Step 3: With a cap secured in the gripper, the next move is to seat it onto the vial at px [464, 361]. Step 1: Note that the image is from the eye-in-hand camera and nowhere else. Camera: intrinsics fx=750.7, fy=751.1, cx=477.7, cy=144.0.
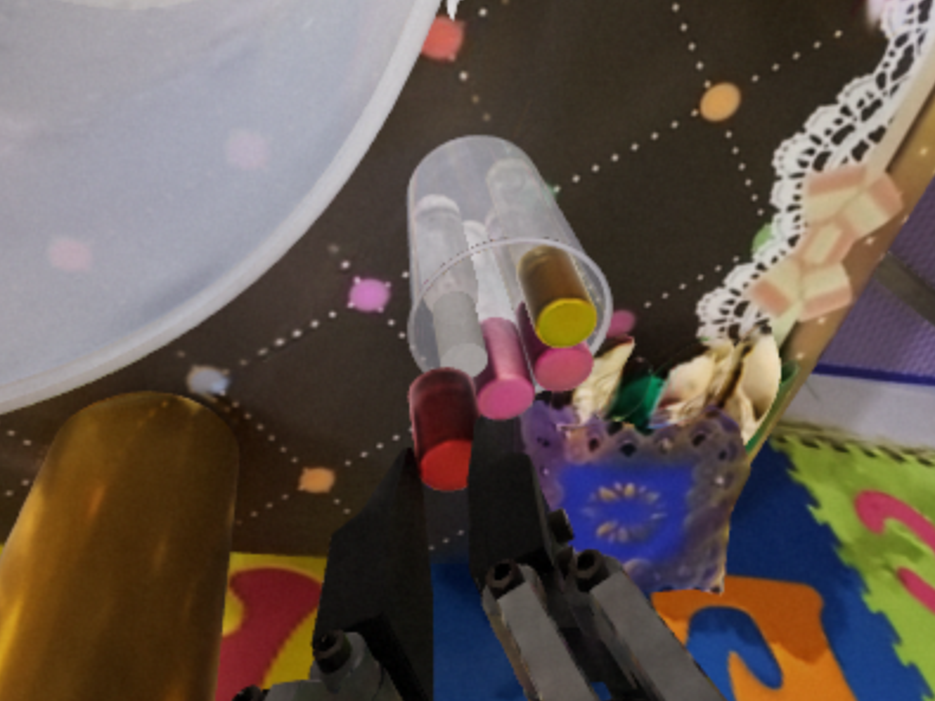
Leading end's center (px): [441, 391]
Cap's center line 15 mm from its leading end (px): [449, 439]
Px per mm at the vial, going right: 3.8
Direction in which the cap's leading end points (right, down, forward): [-0.17, -0.46, 0.87]
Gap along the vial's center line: 6.4 mm
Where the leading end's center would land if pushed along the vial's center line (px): [438, 373]
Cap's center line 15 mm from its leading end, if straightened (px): [448, 439]

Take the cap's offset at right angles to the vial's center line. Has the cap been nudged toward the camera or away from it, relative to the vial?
Away from it

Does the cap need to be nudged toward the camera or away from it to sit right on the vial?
Toward it
